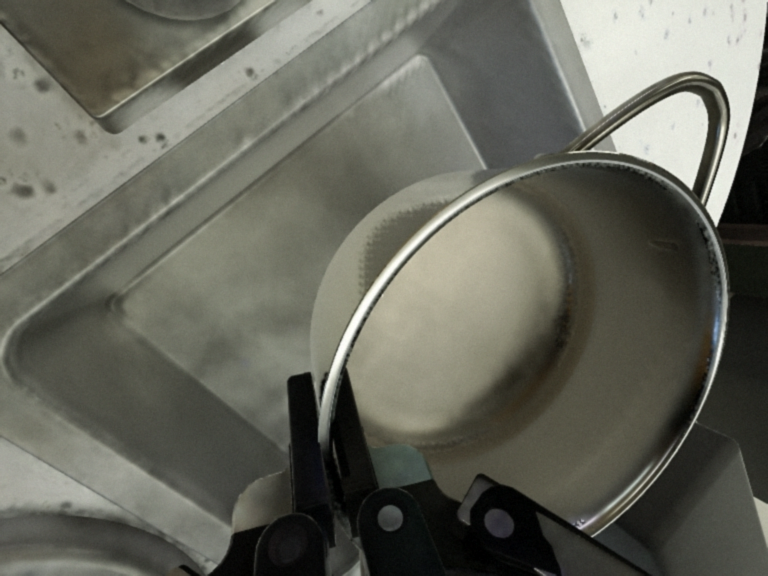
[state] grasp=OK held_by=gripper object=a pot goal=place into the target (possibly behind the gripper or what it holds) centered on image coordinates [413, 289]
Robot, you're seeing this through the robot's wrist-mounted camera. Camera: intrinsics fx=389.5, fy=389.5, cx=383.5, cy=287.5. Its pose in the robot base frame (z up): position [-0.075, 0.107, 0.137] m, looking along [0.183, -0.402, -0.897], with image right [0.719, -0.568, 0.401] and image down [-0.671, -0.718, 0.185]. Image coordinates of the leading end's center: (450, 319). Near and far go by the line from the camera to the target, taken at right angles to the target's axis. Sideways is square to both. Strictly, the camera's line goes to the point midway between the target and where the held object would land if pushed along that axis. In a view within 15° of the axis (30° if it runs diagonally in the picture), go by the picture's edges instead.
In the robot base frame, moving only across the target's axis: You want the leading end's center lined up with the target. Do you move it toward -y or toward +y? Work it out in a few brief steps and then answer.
Move toward the bottom of the picture ≈ -5.0 mm, along [-0.90, -0.44, 0.00]
Move away from the viewer ≈ -16.9 mm, along [0.44, -0.90, 0.00]
y: -5.0 × -0.44 + -16.9 × -0.9 = 17.4 mm
Answer: +y
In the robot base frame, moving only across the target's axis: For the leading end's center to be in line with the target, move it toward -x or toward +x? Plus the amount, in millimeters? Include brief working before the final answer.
Move toward the bottom of the picture ≈ -5.0 mm, along [-0.90, -0.44, 0.00]
Move away from the viewer ≈ -16.9 mm, along [0.44, -0.90, 0.00]
x: -5.0 × -0.9 + -16.9 × 0.44 = -2.9 mm
Answer: 2.9 mm -x
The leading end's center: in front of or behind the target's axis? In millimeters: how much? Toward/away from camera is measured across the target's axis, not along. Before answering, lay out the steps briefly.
Leading end at (450, 319), target at (413, 289)
Gap along the axis ≈ 8.3 mm
Pushed straight in, it lands at (440, 314)
Its miss has a component of 33.6 px away from the viewer
Scale that way ≈ 1.99 px/mm
Offset = 33.6 / 1.99 = 16.9 mm
Answer: 16.9 mm behind
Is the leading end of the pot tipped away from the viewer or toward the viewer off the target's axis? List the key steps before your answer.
Leading end at (450, 319)
50 mm back along its center line: (528, 380)
If it were straight, that would be at (543, 361)
The difference has a component of 4.6 px toward the viewer
At about 2.35 px/mm, that's 4.6 / 2.35 = 2.0 mm
Its back end leans asin(2.0 / 50) = 2° that way, so its leading end points away from the viewer
Answer: away
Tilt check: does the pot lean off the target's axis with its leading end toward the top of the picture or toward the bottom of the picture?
up
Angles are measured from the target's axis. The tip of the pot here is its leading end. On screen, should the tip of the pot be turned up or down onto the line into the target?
down
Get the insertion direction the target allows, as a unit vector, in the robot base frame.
[0.00, 0.00, -1.00]
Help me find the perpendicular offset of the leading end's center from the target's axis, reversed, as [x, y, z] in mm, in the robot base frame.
[-2.9, 17.4, 0.0]
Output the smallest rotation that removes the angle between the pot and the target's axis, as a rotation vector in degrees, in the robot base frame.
[-1, 8, 0]
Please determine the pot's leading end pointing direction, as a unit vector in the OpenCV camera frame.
[-0.31, -0.30, 0.90]
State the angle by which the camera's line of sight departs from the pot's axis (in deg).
36
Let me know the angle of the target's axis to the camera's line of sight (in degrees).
30
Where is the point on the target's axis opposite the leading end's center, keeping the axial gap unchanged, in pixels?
(423, 293)
